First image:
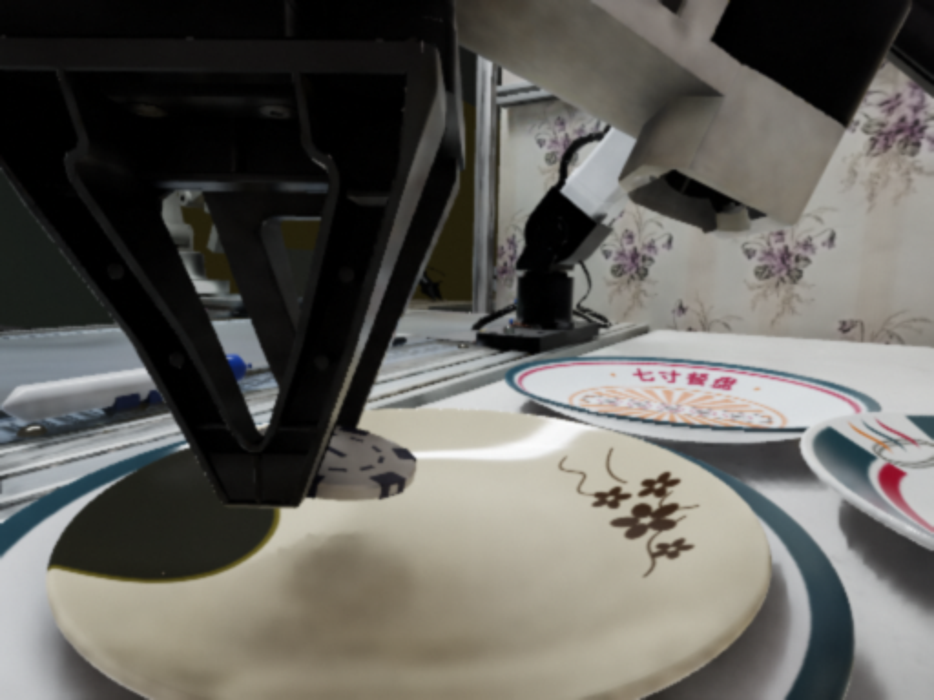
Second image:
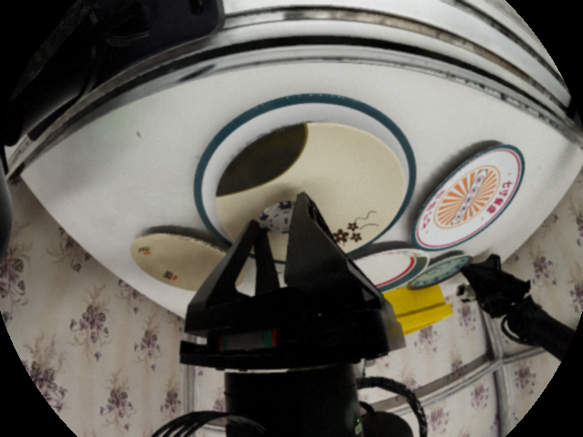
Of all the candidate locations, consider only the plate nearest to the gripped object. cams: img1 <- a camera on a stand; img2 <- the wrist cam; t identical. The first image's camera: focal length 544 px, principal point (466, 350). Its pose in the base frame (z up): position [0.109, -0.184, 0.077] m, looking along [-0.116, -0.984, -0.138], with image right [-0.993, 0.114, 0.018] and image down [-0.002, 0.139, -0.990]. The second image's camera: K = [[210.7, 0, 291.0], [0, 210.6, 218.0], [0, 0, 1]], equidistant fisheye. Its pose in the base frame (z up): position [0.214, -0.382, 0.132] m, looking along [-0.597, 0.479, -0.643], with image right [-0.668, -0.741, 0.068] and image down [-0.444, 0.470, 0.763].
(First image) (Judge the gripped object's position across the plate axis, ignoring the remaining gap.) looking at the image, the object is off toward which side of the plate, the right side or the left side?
the left side
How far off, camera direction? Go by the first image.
10.5 mm too close to the camera.
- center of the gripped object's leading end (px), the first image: (330, 463)
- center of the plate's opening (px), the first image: (425, 480)
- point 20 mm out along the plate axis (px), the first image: (426, 404)
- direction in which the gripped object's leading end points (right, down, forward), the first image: [-0.20, 0.97, 0.13]
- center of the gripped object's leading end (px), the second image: (285, 217)
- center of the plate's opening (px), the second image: (314, 214)
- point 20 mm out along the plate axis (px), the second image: (318, 234)
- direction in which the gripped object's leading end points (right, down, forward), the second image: [-0.18, -0.84, 0.51]
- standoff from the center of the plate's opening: 9.2 mm
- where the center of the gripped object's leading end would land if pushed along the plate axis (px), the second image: (284, 207)
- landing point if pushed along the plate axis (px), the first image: (330, 502)
